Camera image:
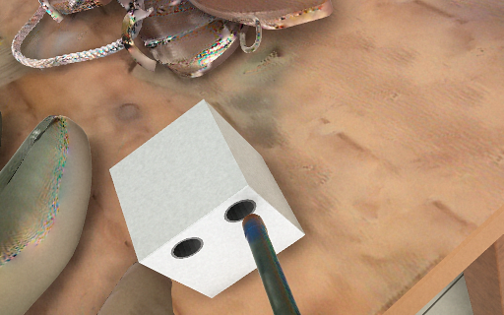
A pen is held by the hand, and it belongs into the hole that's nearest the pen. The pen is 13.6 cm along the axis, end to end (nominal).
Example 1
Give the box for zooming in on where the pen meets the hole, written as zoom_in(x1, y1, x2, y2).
zoom_in(180, 160, 300, 280)
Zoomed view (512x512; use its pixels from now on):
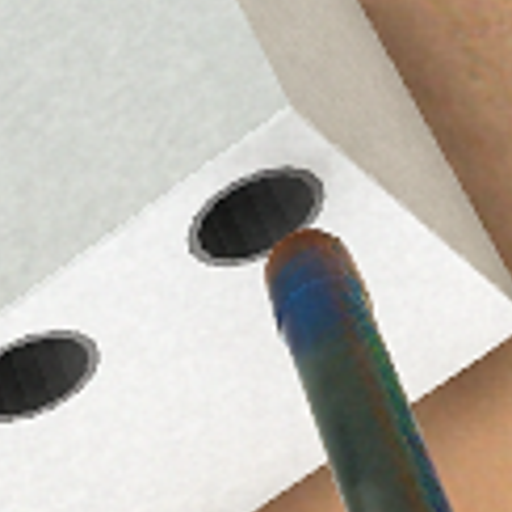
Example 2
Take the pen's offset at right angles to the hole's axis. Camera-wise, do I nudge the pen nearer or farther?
farther
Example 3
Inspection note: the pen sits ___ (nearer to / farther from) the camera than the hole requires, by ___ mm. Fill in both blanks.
Nearer to, 2 mm
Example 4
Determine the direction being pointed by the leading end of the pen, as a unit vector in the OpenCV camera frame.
[-0.23, -0.50, 0.83]
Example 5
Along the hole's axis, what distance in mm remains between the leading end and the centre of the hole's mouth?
8 mm
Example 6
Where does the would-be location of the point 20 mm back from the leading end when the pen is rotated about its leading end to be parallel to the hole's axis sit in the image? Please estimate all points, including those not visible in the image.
[389, 432]
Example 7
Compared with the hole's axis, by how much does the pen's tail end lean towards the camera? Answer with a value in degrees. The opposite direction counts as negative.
18
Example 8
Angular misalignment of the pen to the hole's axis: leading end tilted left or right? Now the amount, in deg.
3° right
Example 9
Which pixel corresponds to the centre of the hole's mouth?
[256, 217]
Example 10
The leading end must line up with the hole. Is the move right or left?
left
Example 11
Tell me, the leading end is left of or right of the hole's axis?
right
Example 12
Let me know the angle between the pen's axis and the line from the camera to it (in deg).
39
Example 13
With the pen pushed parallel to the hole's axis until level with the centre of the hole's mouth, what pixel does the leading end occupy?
[272, 194]
